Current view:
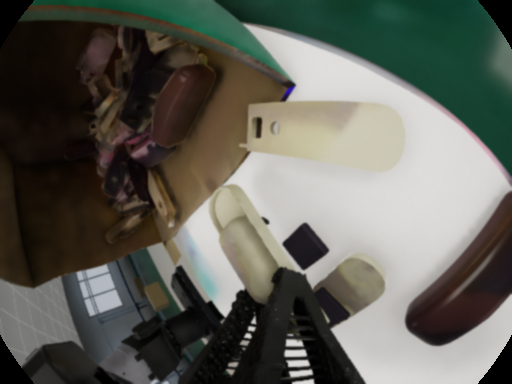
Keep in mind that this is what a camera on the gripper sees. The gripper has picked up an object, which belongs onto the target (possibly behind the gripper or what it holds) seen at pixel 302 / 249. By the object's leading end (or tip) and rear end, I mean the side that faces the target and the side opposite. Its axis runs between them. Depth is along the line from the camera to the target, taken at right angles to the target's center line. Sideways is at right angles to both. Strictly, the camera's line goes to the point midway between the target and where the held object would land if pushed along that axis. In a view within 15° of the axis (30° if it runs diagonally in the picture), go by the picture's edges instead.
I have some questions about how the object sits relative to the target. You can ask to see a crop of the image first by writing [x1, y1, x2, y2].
[130, 154, 360, 384]
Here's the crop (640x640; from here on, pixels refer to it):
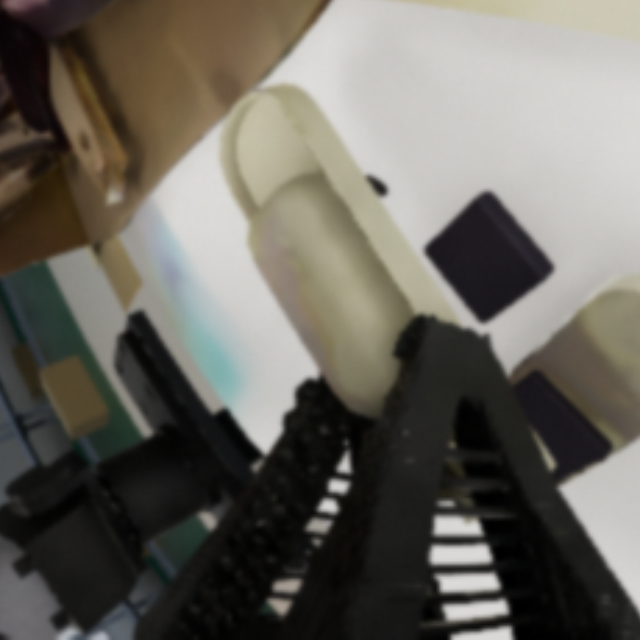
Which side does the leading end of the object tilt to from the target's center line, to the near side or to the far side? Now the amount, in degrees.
0 deg
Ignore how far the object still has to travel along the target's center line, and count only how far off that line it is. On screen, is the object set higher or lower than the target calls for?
higher
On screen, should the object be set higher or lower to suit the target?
lower
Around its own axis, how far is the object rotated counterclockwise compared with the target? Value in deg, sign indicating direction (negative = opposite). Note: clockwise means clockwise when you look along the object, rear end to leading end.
-7
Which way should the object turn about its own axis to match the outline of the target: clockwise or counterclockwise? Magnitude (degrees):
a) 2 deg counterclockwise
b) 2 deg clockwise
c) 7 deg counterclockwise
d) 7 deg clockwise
c
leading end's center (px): (384, 309)
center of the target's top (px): (479, 264)
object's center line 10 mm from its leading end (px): (352, 331)
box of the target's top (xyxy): [419, 195, 545, 327]
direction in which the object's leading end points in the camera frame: [0.68, -0.19, 0.71]
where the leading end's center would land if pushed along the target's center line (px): (469, 251)
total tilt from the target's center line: 1 deg
